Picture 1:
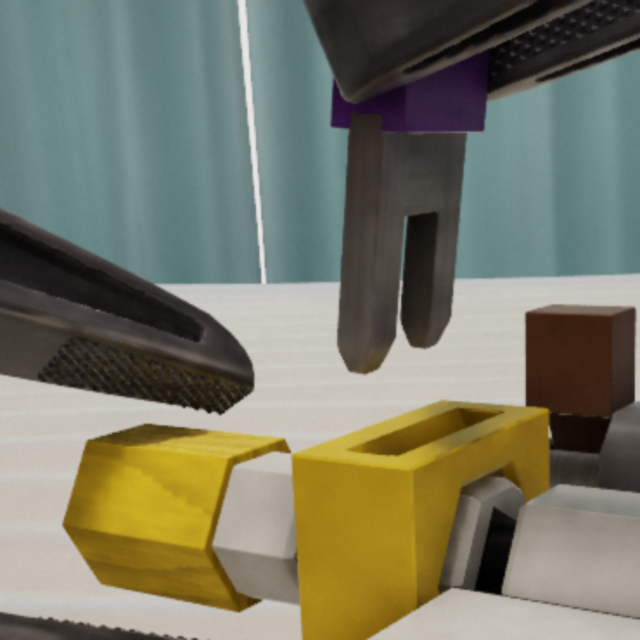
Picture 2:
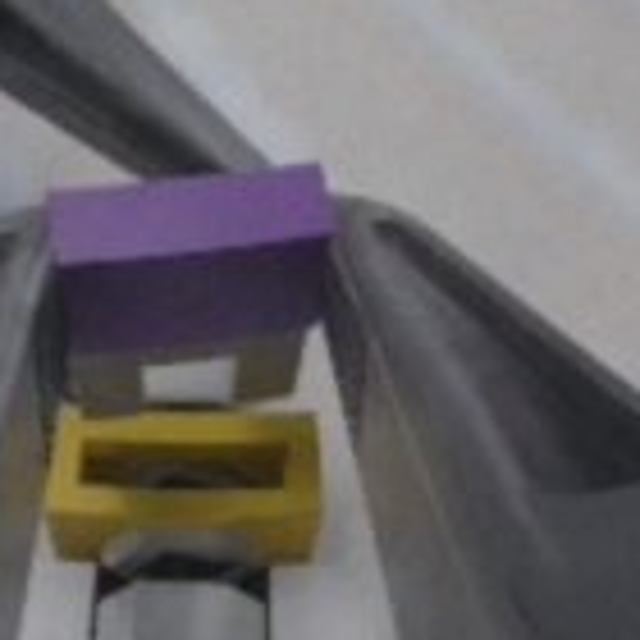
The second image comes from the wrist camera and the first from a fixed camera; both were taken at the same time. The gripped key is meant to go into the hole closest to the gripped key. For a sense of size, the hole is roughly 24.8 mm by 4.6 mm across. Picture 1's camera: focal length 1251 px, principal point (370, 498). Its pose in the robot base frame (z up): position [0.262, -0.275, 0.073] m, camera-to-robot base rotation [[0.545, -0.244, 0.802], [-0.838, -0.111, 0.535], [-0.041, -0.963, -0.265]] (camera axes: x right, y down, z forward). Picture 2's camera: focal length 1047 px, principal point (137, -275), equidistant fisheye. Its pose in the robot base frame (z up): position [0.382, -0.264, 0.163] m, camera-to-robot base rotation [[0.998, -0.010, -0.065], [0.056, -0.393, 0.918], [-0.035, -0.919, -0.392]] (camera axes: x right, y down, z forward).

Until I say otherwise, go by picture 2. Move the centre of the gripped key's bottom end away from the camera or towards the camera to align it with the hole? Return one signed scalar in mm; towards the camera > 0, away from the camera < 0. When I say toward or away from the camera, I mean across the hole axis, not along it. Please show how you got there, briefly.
Picture 2: lower end at (186, 405), hole at (184, 465)
Picture 1: lower end at (395, 357), hole at (430, 429)
Let g be the gap along the axis, d the offset away from picture 2's camera, and s the offset to the right in picture 2
s ≈ 0.3 mm
In picture 2 it looks 7.4 mm out along the axis: 0.44 g + 0.9 d = 7.4
In picture 1 it looks 8.2 mm out along the axis: 0.98 g + 0.1 d + 0.19 s = 8.2
Solving: g = 7.9 mm, d = 4.4 mm
So: +4.4
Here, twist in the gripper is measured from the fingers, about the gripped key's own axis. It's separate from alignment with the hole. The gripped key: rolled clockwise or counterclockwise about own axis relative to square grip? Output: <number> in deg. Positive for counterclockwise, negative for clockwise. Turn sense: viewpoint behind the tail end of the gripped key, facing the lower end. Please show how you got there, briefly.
Across its lower end, its midline runs from (88, 415) to (283, 392)
Square in the fingers, that would run from (88, 405) to (284, 401)
So it's rolled about 6° counterclockwise
So: +6
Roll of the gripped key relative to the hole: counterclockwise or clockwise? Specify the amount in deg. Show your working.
Across its lower end, its midline runs from (88, 415) to (283, 392)
Matched to the hole, that would run from (88, 402) to (284, 405)
So it's rolled about 9° counterclockwise
So: 9 degrees counterclockwise
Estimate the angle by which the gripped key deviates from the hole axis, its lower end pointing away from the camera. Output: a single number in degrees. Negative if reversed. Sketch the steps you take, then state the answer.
If it were straight, the gripped key would be seen about 30° from end-on
It's seen about 23° from end-on
Its tail end leans 30 - 23 = 7° towards the camera, so its lower end points away from the camera
So: +7
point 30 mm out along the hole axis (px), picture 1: (422, 152)
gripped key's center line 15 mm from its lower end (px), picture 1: (405, 222)
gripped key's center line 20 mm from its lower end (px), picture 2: (188, 331)
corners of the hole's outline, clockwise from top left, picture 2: (82, 440), (289, 442), (291, 487), (77, 484)
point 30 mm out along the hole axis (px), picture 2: (183, 335)
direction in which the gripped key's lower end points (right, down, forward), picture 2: [0.03, 0.87, 0.50]
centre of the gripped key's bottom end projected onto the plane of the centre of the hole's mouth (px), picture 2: (186, 435)
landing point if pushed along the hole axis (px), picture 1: (398, 426)
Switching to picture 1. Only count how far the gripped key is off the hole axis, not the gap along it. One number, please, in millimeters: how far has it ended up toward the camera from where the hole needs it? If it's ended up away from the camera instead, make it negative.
-2.3 mm
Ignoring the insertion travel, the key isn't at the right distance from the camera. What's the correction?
Bring it closer to the camera.
